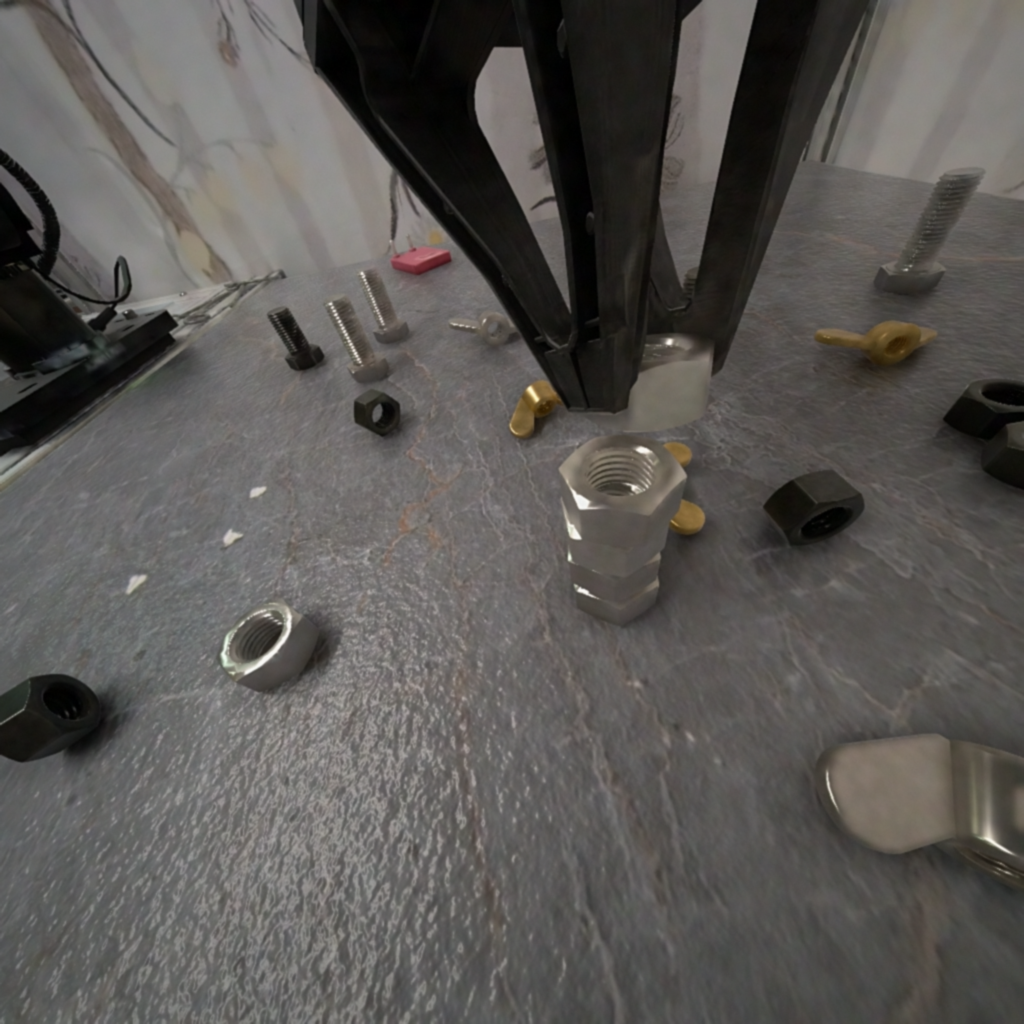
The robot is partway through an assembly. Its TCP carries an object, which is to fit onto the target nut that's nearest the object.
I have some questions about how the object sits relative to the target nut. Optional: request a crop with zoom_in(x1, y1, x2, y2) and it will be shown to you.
zoom_in(520, 270, 840, 590)
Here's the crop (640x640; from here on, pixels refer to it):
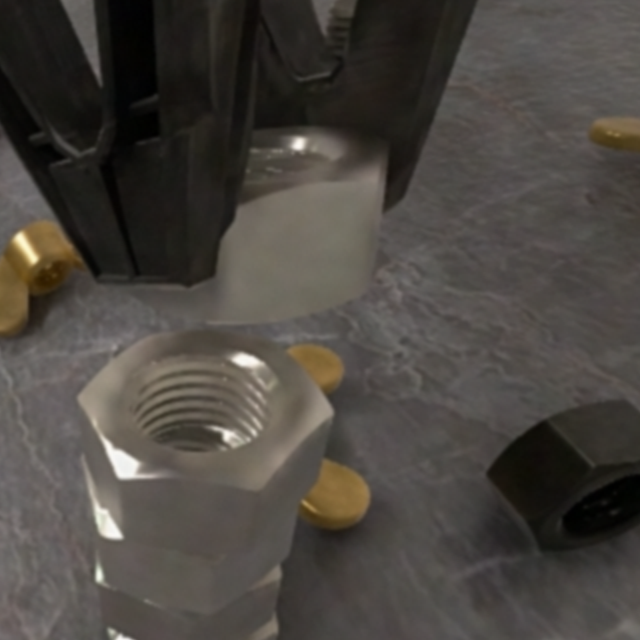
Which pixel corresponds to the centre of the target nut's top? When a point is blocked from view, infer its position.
[200, 393]
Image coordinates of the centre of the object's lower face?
[251, 280]
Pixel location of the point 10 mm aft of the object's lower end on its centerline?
[252, 186]
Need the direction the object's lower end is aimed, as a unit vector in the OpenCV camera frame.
[0.18, 0.81, 0.56]
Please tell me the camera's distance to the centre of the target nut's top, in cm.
8.3 cm
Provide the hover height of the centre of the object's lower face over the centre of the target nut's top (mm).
6.1
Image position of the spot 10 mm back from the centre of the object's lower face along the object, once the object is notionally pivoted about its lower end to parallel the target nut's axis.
[259, 194]
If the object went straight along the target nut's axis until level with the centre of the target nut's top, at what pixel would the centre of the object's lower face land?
[246, 325]
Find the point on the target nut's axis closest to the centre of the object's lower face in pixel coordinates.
[202, 349]
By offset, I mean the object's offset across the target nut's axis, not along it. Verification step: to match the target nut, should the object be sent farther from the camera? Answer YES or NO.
NO
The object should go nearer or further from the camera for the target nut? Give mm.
Nearer, 11.8 mm.
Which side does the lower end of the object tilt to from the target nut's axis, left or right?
right
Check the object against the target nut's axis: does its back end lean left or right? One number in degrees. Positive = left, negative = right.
+4
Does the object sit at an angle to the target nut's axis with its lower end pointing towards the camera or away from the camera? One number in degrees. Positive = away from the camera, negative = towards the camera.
-13
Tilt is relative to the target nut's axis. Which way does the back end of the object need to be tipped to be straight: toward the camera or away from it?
The back end needs to be tipped toward the camera.
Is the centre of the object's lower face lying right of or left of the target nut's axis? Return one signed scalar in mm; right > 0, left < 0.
+4.4
